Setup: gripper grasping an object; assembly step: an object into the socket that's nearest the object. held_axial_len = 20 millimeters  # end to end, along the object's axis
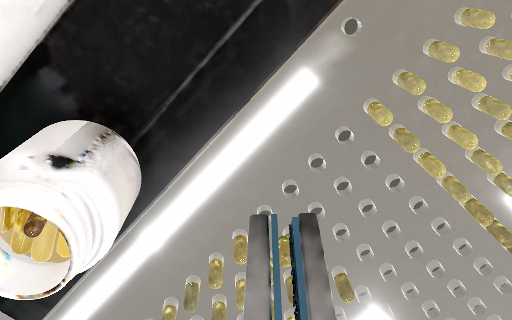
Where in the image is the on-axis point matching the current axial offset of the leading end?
(269, 246)
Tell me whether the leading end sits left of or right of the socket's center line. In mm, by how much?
Right, 5.2 mm
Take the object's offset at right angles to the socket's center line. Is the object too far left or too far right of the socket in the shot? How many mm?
Right, 5.2 mm
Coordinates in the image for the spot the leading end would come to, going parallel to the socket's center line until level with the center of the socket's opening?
(277, 212)
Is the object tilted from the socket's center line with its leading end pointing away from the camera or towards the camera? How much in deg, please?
Away, 11 deg
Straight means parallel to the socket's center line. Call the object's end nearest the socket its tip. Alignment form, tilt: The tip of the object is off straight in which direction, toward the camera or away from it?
The tip is off straight by 11° away from the camera.
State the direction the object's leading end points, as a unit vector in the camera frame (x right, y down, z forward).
[0.03, -0.18, 0.98]
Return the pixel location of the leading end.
(283, 241)
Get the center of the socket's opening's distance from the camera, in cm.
19.6 cm
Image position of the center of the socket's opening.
(265, 217)
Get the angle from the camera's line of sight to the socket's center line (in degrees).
28 deg
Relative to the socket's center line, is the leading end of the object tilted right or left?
Right
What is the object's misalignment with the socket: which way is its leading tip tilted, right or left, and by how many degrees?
Right, 3 degrees
